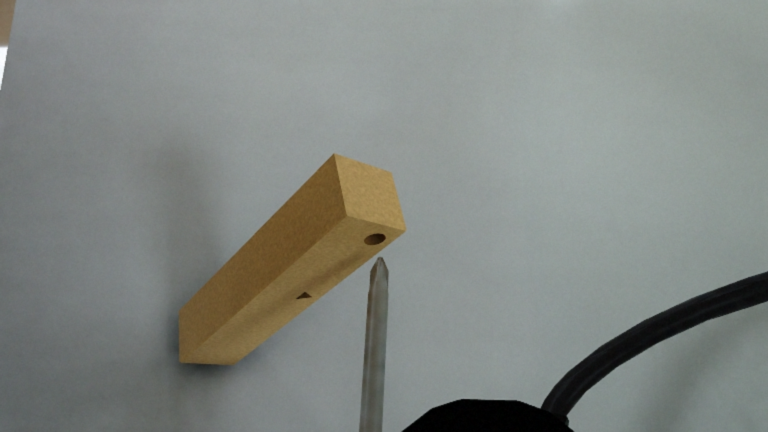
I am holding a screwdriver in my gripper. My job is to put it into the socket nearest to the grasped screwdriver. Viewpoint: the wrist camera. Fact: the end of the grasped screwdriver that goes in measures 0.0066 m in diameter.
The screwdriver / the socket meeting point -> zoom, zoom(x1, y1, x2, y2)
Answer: zoom(290, 210, 460, 380)
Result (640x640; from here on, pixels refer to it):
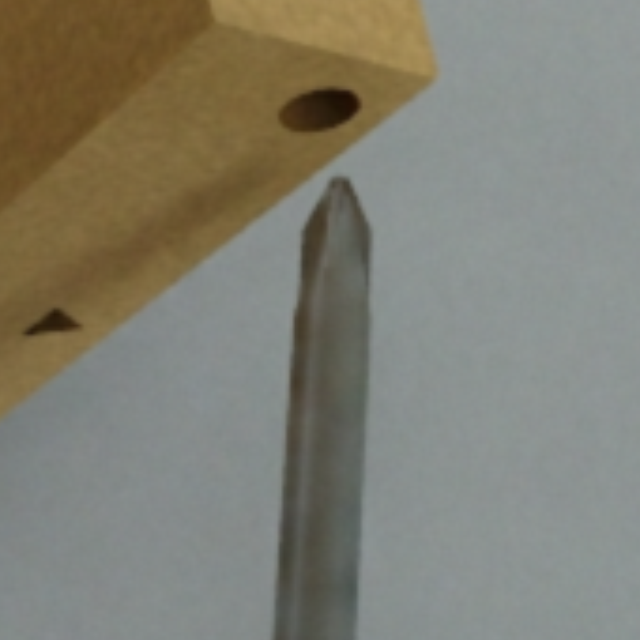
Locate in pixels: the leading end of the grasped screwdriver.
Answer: (340, 180)
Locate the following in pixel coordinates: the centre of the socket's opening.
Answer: (319, 110)
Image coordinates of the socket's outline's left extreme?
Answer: (278, 120)
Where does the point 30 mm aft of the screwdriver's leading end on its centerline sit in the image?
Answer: (321, 512)
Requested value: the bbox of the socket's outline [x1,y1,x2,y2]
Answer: [278, 88, 360, 132]
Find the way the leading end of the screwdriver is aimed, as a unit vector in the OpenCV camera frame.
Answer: [0.05, -0.86, 0.50]
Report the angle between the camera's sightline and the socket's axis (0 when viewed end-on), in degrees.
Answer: 61°
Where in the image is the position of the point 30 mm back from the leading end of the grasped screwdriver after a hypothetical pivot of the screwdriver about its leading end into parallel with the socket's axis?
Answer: (414, 502)
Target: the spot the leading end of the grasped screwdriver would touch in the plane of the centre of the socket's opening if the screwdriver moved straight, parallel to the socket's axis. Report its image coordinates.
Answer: (326, 120)
